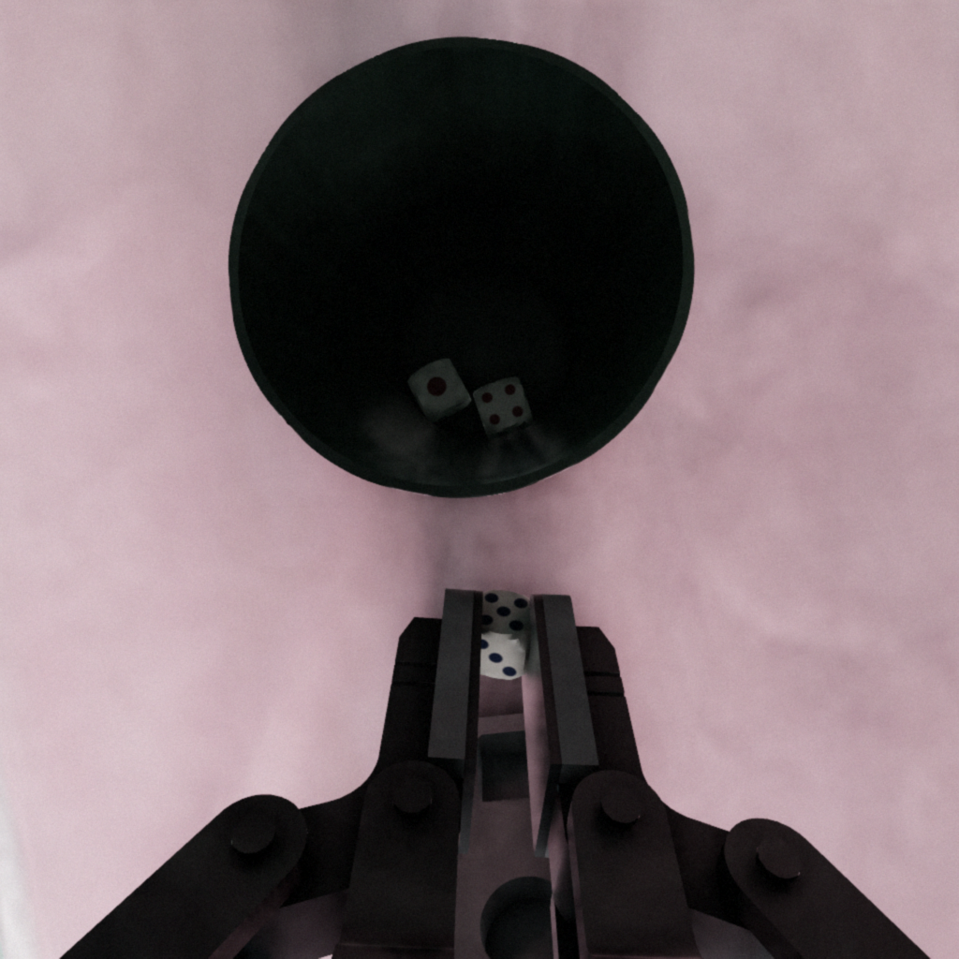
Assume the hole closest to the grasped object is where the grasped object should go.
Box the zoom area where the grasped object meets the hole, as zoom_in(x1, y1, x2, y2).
zoom_in(310, 580, 640, 910)
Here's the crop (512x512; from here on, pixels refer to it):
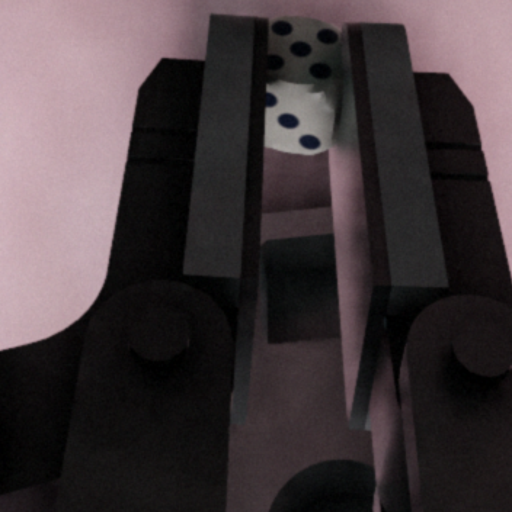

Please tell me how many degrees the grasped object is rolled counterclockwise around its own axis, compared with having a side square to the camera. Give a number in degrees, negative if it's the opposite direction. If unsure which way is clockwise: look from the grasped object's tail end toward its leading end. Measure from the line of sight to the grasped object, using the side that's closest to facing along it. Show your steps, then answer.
Across its leading end, its midline runs from [246, 108] to [340, 126]
Square to the camera, that would run from [245, 111] to [341, 123]
So it's rolled about 5° clockwise
Answer: -5

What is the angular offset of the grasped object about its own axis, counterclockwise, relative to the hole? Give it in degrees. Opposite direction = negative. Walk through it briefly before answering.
Across its leading end, its midline runs from [246, 108] to [340, 126]
Matched to the hole, that would run from [245, 116] to [341, 119]
So it's rolled about 12° clockwise
Answer: -12

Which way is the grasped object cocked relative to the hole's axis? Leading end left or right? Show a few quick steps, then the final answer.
Leading end at [293, 117]
10 mm back along its center line: [299, 59]
If it were straight, that would be at [282, 55]
The difference has a component of 16.0 px right
At about 8.61 px/mm, that's 16.0 / 8.61 = 1.9 mm
Its tail end leans asin(1.9 / 10) = 11° that way, so its leading end points left
Answer: Left

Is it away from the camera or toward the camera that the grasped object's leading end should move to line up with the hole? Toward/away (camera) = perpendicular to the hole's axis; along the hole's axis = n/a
Away

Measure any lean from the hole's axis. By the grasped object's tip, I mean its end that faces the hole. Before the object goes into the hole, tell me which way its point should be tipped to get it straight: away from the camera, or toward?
Toward

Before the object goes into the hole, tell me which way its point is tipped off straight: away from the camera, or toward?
Away

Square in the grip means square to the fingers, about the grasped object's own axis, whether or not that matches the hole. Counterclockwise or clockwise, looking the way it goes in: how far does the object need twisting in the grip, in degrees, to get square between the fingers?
counterclockwise, 10 degrees

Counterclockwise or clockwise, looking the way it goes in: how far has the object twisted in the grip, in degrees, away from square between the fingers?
clockwise, 10 degrees
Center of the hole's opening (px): [321, 284]
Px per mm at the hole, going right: 7.3
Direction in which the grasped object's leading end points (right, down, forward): [-0.06, 0.82, 0.57]
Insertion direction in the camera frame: [0.14, 0.85, 0.50]
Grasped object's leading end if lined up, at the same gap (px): [292, 107]
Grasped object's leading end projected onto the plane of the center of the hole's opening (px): [323, 295]
